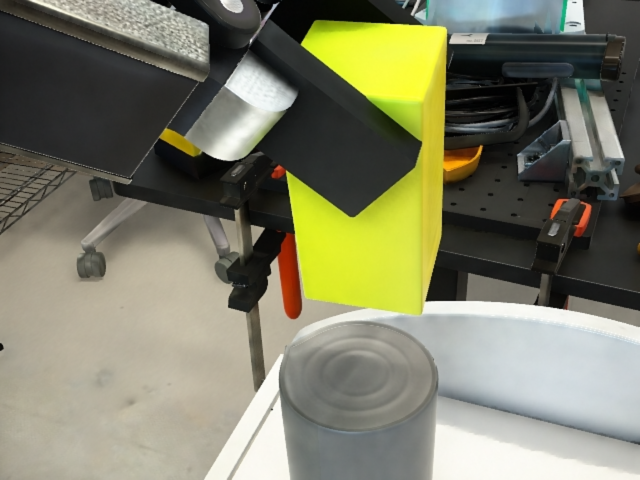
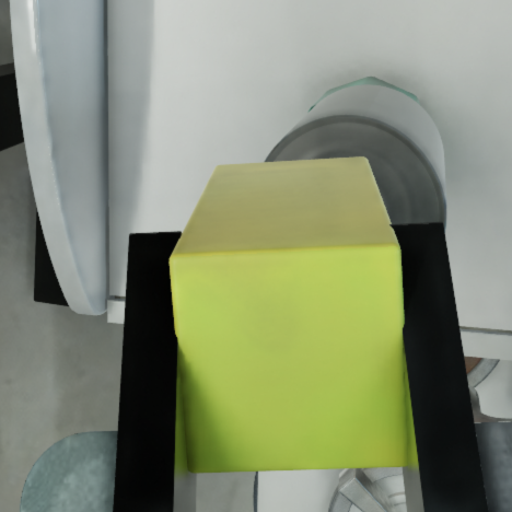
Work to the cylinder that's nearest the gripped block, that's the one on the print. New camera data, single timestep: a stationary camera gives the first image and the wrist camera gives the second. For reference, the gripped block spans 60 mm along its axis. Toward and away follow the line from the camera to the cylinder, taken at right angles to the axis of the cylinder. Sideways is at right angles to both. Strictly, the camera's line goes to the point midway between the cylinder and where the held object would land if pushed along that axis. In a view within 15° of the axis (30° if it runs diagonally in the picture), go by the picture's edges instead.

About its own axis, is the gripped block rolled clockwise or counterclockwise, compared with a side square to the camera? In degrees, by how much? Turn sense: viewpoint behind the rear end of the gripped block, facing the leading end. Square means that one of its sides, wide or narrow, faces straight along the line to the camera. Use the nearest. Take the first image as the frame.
15 degrees clockwise

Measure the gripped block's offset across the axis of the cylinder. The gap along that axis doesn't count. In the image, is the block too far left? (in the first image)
No

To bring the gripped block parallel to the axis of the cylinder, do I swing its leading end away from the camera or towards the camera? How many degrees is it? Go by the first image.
8 degrees towards

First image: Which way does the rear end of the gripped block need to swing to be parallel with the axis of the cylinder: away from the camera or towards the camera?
away

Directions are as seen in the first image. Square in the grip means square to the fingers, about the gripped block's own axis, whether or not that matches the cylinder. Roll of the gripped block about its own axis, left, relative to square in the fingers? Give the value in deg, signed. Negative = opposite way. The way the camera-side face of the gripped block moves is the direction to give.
0

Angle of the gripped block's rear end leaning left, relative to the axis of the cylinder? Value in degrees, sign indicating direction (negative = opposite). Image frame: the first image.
2

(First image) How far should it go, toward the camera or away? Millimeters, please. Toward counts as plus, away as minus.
+4.9 mm

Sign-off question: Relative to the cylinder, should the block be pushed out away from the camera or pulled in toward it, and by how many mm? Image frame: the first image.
In toward the camera, 4.9 mm
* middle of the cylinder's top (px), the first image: [355, 370]
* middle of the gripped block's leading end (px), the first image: [375, 267]
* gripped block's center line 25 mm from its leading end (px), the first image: [370, 191]
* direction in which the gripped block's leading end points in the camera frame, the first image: [0.09, 0.73, 0.68]
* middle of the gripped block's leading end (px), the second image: [295, 235]
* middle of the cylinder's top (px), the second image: [345, 214]
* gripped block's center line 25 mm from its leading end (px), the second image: [293, 275]
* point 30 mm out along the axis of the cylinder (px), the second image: [330, 253]
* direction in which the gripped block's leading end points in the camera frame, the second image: [0.07, -0.13, 0.99]
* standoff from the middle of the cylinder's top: 31.8 mm
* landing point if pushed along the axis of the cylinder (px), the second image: [317, 196]
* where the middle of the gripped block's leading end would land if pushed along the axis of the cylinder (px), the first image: [375, 358]
